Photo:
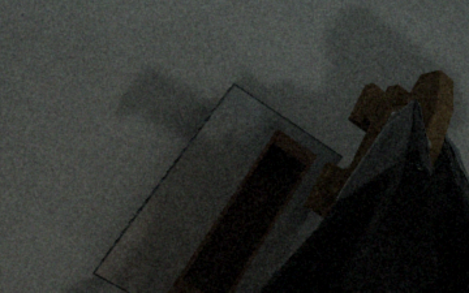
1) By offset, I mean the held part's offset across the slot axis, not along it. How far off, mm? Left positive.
-30.5 mm
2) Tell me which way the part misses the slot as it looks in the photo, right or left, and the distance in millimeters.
Right, 30.5 millimeters
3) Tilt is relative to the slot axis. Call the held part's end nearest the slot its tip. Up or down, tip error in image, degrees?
Down 3°
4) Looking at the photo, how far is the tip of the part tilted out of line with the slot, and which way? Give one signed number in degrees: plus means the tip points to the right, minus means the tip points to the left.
-10°
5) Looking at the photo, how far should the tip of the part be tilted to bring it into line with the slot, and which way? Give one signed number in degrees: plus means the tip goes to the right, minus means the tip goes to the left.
10°
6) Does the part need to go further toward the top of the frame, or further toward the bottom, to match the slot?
Further toward the bottom
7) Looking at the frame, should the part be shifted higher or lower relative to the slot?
Lower
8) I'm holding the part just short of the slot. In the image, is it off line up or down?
up
